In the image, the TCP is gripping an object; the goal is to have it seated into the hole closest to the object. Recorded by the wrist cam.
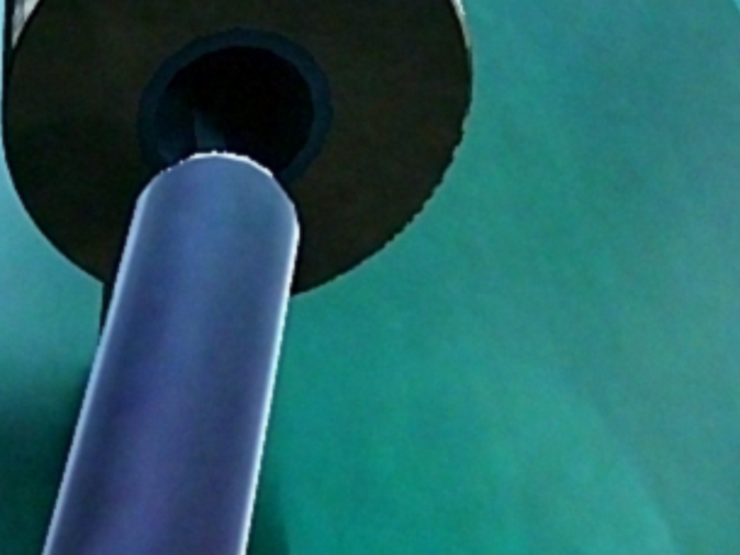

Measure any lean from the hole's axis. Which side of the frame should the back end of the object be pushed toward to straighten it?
Right
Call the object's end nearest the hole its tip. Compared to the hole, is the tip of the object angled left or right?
Right.
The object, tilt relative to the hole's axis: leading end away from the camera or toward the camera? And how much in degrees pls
1 degree toward
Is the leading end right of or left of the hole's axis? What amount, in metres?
0.0034 m left
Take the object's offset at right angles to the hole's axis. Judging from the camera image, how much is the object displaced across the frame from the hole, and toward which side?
3.4 mm toward the left
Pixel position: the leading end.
[219, 209]
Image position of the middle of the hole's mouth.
[233, 120]
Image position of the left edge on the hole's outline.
[153, 135]
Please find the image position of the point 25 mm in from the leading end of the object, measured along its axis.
[191, 334]
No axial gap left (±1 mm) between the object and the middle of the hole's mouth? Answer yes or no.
No
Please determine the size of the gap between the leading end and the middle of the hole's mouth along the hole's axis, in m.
0.0216
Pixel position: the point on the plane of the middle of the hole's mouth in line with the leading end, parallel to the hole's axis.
[208, 120]
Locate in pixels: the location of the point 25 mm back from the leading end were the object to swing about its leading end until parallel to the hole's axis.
[233, 328]
